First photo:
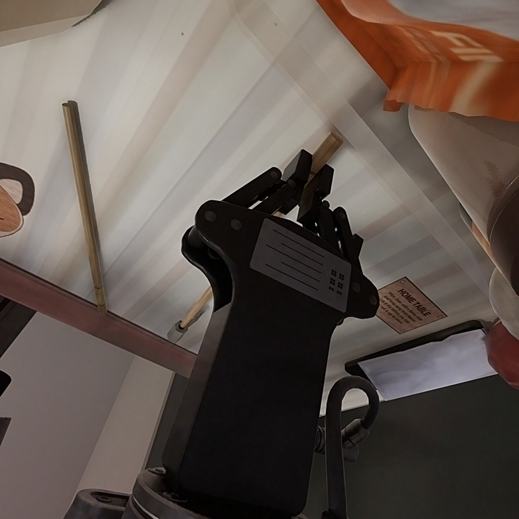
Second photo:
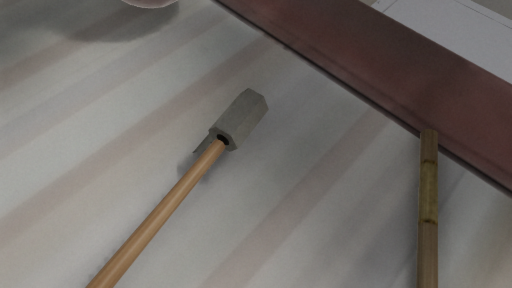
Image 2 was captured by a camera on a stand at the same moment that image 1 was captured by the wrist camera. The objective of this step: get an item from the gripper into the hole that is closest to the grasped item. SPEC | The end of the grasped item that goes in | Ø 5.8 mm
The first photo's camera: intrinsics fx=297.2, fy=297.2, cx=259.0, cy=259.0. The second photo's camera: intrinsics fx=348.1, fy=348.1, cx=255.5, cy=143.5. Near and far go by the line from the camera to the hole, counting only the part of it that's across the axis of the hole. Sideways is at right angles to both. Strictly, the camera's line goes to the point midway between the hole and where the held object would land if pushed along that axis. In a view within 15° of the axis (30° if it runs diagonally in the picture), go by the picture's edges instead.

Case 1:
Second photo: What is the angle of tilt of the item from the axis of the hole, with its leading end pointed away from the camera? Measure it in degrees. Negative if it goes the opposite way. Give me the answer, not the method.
4
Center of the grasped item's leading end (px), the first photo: (182, 325)
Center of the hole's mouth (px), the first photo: (181, 326)
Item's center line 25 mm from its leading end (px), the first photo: (190, 315)
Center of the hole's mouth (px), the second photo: (222, 139)
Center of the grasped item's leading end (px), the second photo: (220, 143)
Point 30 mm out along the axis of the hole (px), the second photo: (177, 195)
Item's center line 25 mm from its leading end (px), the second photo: (183, 187)
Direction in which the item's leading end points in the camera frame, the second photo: [0.51, -0.67, 0.54]
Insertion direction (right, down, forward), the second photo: [0.52, -0.70, 0.48]
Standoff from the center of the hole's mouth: 1.4 mm
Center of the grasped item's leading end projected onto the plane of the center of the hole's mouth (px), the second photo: (222, 141)
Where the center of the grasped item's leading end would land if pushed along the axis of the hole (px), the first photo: (182, 325)
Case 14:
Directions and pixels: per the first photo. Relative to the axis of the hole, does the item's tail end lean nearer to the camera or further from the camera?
Nearer
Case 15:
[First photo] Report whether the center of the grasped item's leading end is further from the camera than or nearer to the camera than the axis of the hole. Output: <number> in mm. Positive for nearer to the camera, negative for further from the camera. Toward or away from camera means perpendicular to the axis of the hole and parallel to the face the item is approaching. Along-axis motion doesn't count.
-1.5
